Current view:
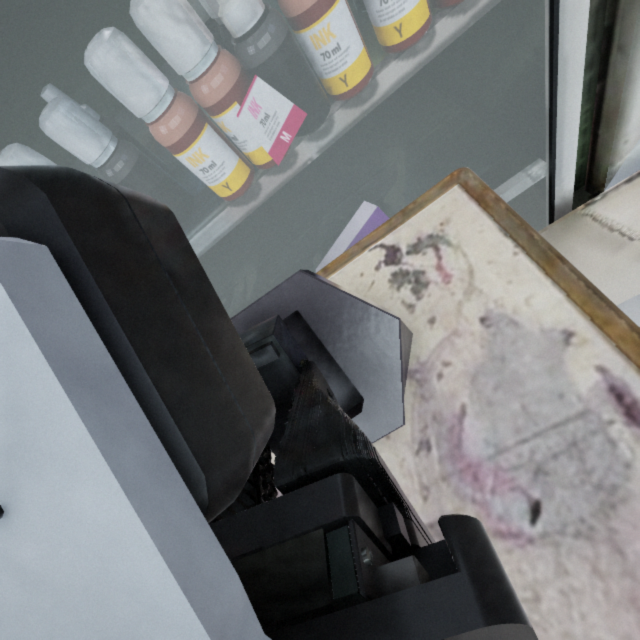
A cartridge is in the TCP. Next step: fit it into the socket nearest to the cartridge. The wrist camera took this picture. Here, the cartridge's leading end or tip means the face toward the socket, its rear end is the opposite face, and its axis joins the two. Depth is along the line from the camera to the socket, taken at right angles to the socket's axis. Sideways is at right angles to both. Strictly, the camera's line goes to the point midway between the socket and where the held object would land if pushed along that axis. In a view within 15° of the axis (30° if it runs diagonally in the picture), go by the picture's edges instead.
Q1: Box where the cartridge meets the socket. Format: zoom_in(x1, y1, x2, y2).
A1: zoom_in(210, 280, 480, 550)
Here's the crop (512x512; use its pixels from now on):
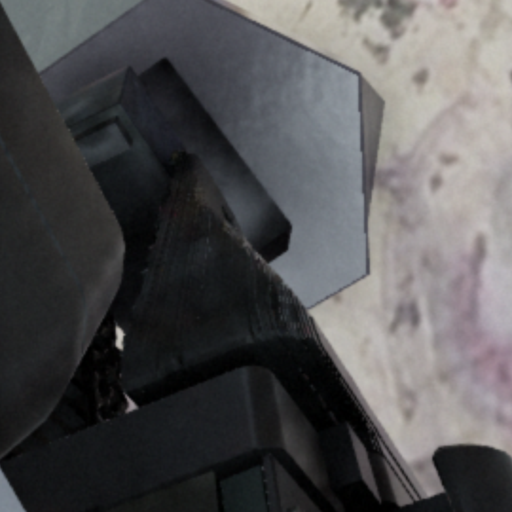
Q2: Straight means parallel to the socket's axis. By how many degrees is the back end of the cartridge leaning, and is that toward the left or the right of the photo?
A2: 13°, toward the right.
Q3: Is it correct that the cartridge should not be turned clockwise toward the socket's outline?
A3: Yes
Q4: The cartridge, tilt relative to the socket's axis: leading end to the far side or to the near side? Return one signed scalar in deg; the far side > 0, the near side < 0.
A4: -10
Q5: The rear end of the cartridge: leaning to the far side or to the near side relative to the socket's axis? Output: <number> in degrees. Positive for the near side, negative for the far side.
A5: -10
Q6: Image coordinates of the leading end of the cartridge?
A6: (141, 185)
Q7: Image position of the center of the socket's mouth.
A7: (187, 183)
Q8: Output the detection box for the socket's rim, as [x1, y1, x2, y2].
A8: [72, 57, 288, 304]
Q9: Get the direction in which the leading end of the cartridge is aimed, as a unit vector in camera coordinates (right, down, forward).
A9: [-0.01, -0.39, 0.92]
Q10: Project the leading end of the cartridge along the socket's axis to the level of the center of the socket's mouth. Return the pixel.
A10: (148, 175)
